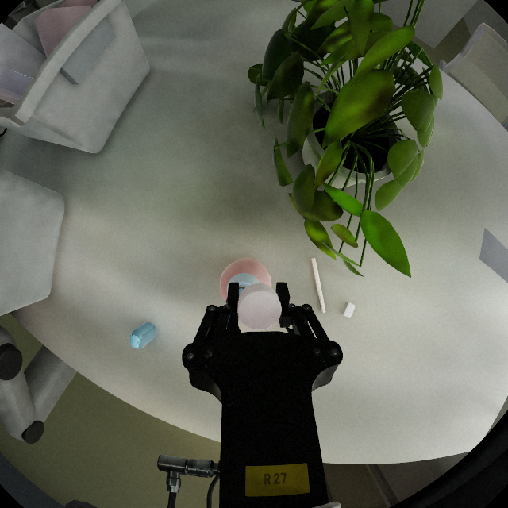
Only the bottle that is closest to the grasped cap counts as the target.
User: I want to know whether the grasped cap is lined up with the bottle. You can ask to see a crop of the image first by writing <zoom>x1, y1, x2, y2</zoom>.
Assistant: <zoom>190, 240, 310, 360</zoom>
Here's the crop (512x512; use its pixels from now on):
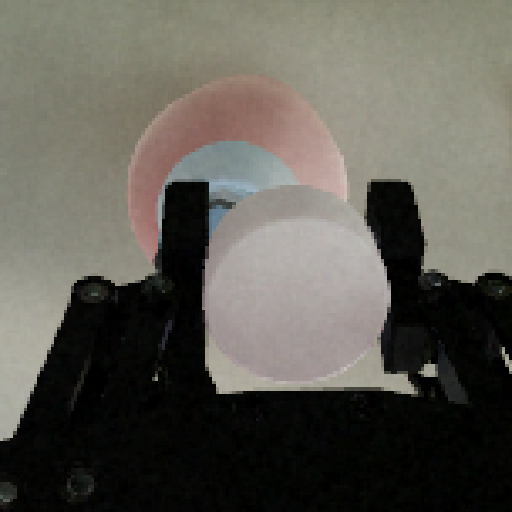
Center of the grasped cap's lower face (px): [291, 266]
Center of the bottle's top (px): [219, 263]
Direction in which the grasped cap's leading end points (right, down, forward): [-0.04, -0.18, 0.98]
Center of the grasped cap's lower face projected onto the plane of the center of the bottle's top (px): [290, 253]

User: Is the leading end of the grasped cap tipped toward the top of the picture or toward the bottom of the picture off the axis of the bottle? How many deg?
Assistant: Up, 10 degrees

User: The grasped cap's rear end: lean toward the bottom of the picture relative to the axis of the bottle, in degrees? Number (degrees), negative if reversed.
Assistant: +10

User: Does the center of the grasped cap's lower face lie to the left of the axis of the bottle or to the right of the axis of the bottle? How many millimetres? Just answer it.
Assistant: Right, 13.2 mm

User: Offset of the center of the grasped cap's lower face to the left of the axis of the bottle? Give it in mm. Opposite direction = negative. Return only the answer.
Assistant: -13.2

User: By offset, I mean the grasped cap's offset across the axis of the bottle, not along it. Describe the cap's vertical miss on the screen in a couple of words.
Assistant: Too far up
